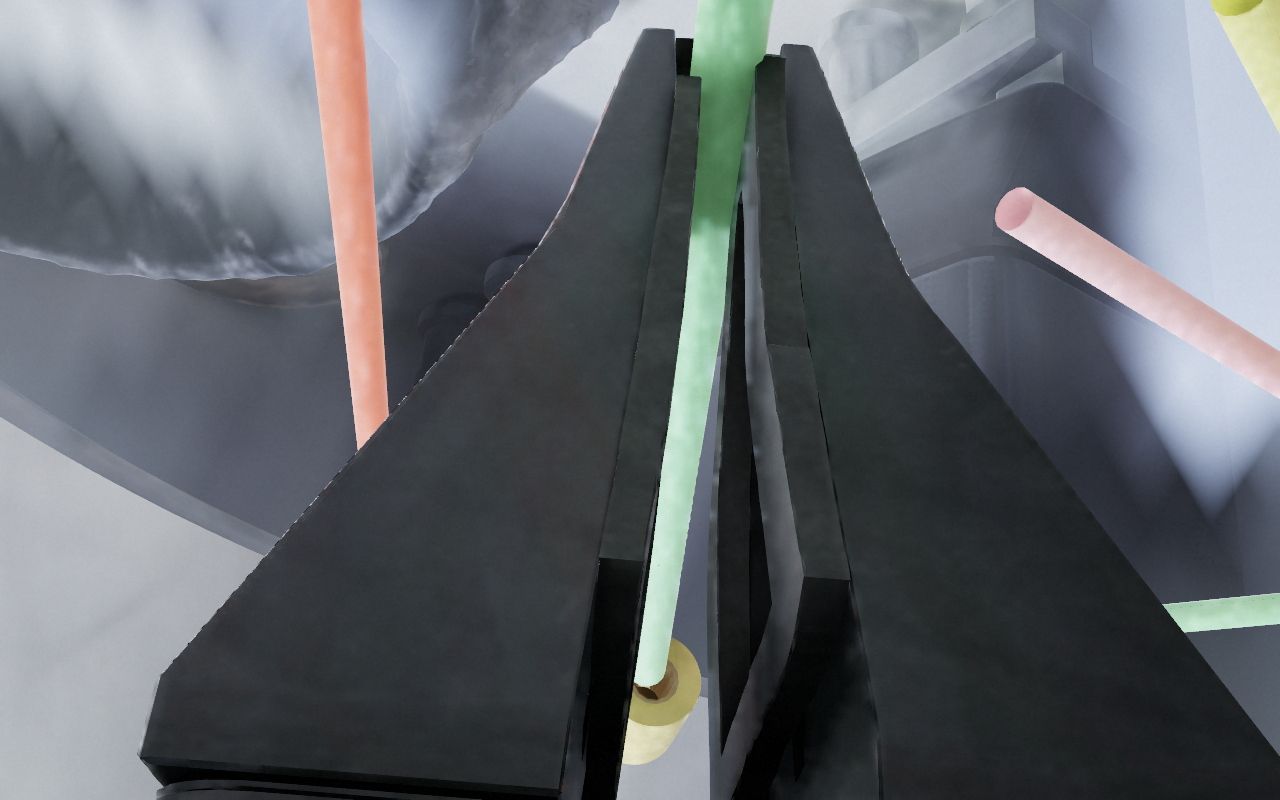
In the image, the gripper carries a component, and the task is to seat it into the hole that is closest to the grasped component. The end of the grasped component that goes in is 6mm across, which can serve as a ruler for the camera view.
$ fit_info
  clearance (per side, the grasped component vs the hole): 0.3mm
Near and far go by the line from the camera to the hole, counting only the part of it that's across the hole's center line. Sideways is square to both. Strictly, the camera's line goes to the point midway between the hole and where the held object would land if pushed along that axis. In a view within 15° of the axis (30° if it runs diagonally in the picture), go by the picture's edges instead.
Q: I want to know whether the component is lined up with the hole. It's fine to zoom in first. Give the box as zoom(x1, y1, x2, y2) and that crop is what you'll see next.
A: zoom(580, 600, 710, 730)
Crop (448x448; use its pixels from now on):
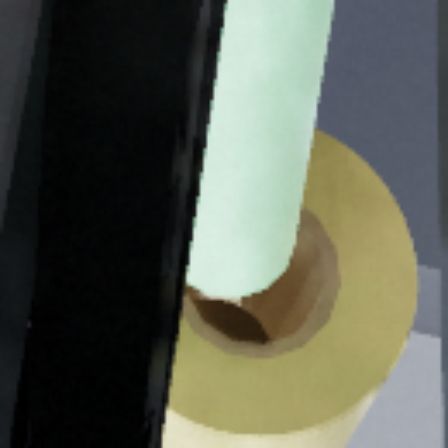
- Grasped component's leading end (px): (229, 235)
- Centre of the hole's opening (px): (254, 273)
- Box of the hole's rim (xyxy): [185, 202, 324, 343]
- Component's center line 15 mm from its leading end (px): (246, 103)
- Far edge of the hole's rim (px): (285, 210)
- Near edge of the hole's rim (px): (224, 336)
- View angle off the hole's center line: 17 degrees
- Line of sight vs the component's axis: 22 degrees
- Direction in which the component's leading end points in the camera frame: [-0.05, 0.53, 0.85]
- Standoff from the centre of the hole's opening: 5 mm
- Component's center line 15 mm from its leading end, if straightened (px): (273, 141)
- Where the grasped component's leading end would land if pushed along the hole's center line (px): (215, 263)

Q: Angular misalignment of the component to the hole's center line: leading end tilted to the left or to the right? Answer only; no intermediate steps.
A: Right

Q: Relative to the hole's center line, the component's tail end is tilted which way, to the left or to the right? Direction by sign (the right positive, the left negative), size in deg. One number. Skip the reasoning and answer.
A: -7

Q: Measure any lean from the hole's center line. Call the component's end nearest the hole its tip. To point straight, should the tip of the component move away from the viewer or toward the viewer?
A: away
